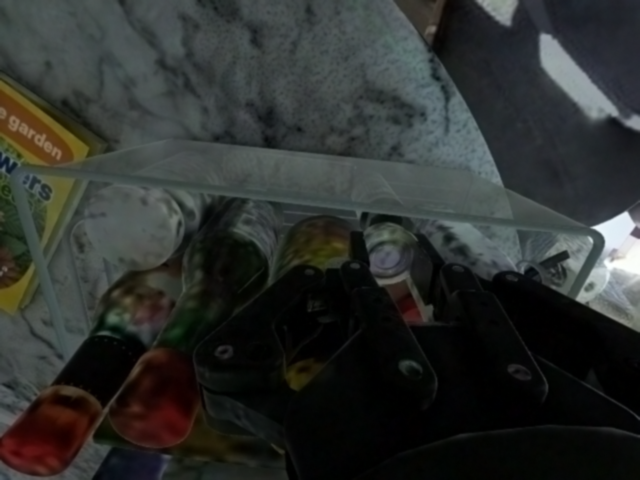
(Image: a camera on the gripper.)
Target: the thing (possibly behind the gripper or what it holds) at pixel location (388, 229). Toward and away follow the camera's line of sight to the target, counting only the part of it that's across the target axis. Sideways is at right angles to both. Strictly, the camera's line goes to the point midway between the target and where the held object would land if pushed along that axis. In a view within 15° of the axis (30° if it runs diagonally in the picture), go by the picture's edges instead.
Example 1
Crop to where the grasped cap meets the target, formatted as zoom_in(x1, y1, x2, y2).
zoom_in(320, 190, 420, 290)
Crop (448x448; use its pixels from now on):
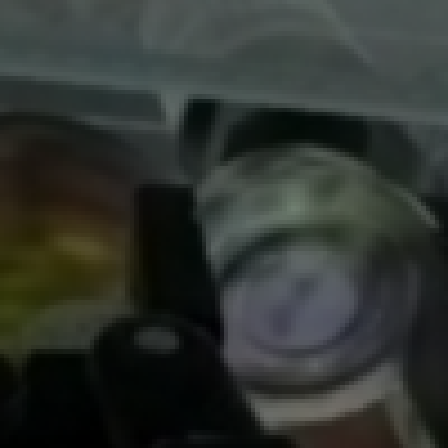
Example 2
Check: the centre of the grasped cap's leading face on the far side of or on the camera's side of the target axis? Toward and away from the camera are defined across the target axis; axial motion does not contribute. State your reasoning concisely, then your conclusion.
Leading end at (283, 244), target at (306, 174)
Gap along the axis ≈ 6.6 mm
Pushed straight on, it lands at (274, 222)
Its miss has a component of 30.0 px away from the camera
Scale that way ≈ 7.12 px/mm
Offset = 30.0 / 7.12 = 4.2 mm
So: far side
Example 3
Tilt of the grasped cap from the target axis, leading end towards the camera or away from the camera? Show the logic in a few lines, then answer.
If it were straight, the grasped cap would be seen about 28° from end-on
It's seen about 35° from end-on
Its back end leans 35 - 28 = 7° away from the camera, so its leading end points towards the camera
So: towards
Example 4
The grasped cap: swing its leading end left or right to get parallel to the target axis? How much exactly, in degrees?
5° left
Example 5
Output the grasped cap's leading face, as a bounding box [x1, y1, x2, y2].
[167, 143, 401, 338]
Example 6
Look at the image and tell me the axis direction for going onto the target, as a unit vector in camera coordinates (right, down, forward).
[0.00, -0.42, 0.91]
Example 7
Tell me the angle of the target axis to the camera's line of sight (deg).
26
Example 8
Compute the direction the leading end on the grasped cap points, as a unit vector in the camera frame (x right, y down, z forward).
[0.02, -0.54, 0.84]
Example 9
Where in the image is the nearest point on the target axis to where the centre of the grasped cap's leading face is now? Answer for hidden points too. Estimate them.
(317, 196)
